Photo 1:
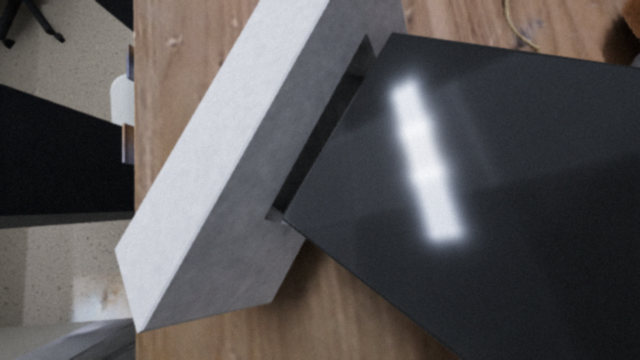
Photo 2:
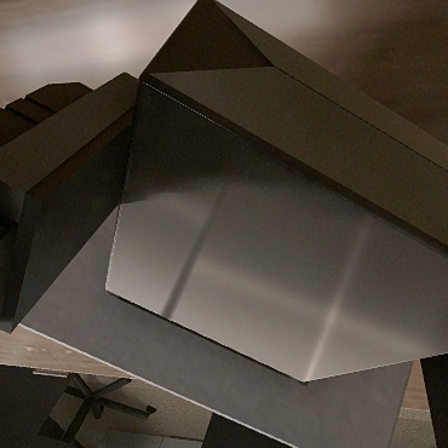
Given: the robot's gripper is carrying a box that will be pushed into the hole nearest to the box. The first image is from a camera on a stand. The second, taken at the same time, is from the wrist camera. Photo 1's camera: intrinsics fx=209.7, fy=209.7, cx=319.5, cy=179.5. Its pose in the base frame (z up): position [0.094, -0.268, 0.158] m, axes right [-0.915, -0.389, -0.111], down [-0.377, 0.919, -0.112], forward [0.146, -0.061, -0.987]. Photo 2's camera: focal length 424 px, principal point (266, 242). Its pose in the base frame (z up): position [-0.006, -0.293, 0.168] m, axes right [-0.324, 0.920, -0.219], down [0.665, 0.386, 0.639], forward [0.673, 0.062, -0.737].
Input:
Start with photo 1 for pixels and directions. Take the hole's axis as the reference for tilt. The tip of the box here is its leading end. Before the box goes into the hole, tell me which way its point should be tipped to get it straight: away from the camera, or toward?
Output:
Away

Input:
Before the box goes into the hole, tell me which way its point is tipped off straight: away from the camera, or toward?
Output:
Toward
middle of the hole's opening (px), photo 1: (331, 139)
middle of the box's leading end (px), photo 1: (342, 135)
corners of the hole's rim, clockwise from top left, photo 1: (366, 32), (383, 78), (303, 228), (263, 219)
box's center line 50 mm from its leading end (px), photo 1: (511, 209)
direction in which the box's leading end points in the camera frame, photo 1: [-0.77, -0.45, 0.45]
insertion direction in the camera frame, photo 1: [-0.72, -0.36, 0.59]
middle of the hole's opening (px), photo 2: (224, 309)
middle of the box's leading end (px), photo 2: (219, 311)
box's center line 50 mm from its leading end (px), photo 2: (283, 257)
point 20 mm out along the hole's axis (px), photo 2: (236, 301)
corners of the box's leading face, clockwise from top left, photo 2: (134, 238), (318, 329), (302, 383), (103, 290)
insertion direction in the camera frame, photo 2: [-0.26, 0.26, 0.93]
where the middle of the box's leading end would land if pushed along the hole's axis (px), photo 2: (217, 313)
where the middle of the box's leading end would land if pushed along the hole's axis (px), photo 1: (331, 132)
